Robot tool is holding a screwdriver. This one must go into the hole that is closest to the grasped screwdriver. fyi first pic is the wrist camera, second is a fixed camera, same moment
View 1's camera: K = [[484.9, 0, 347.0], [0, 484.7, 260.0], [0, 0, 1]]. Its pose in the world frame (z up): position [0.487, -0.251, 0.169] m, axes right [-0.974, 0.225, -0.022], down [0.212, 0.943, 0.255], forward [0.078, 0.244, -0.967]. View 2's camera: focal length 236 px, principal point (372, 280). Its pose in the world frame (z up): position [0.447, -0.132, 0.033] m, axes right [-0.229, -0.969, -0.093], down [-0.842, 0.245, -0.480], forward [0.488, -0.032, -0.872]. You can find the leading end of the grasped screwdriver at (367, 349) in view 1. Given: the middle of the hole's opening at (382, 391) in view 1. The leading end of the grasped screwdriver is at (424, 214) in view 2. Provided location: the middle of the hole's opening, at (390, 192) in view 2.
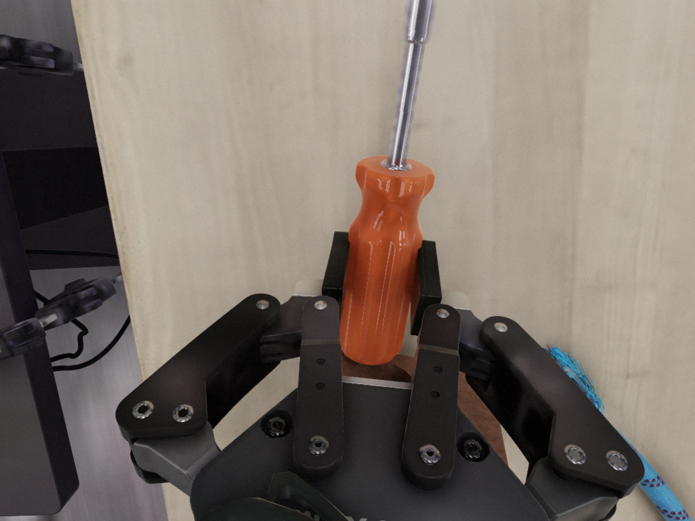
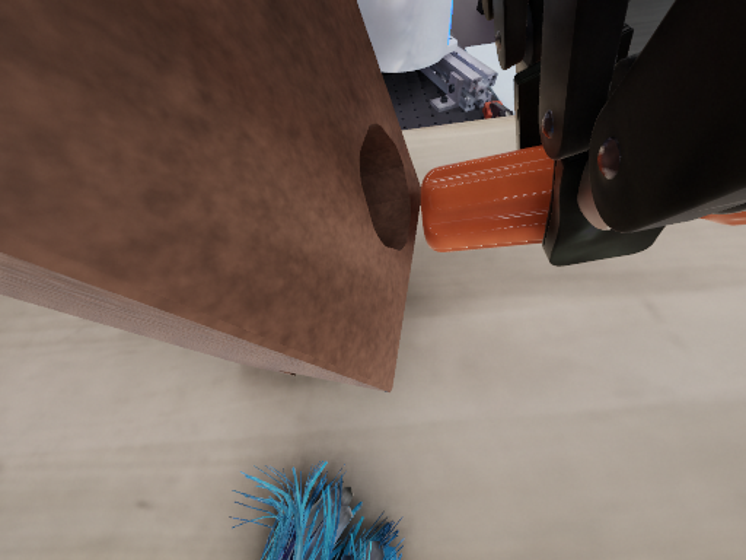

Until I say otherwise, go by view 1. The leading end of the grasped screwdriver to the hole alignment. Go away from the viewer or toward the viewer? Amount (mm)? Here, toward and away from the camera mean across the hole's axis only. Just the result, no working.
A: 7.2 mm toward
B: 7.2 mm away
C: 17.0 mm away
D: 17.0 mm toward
D
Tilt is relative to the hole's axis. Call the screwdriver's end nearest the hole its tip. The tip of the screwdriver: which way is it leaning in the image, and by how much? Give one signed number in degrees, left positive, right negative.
-7°
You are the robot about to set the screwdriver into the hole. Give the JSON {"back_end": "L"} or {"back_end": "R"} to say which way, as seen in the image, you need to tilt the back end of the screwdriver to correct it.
{"back_end": "R"}
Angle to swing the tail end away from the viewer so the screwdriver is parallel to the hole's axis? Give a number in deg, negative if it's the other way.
-6
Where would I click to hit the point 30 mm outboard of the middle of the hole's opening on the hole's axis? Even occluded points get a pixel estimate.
(400, 342)
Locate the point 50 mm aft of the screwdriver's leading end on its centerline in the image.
(383, 251)
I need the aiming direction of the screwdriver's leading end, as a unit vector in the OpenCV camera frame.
[-0.10, 0.88, 0.46]
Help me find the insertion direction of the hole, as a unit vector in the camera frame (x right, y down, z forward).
[-0.19, 0.80, 0.58]
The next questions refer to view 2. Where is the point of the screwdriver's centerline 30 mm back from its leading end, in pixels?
(519, 200)
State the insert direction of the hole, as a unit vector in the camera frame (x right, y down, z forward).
[-0.88, 0.04, 0.47]
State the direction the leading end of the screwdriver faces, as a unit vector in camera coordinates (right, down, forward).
[-0.94, 0.06, 0.32]
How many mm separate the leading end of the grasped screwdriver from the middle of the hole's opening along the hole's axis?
3.9 mm
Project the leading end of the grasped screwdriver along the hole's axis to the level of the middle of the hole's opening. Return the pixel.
(413, 216)
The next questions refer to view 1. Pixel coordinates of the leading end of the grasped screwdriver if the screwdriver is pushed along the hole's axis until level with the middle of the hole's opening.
(366, 355)
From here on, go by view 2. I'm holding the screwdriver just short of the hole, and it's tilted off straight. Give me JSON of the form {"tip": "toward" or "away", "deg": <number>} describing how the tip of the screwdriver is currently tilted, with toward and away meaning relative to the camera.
{"tip": "toward", "deg": 9}
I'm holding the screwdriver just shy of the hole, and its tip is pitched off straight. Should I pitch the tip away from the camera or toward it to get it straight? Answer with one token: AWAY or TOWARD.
AWAY
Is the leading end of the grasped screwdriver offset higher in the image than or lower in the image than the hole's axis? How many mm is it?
Lower, 8.8 mm
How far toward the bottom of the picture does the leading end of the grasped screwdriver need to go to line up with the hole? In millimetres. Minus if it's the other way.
-8.8
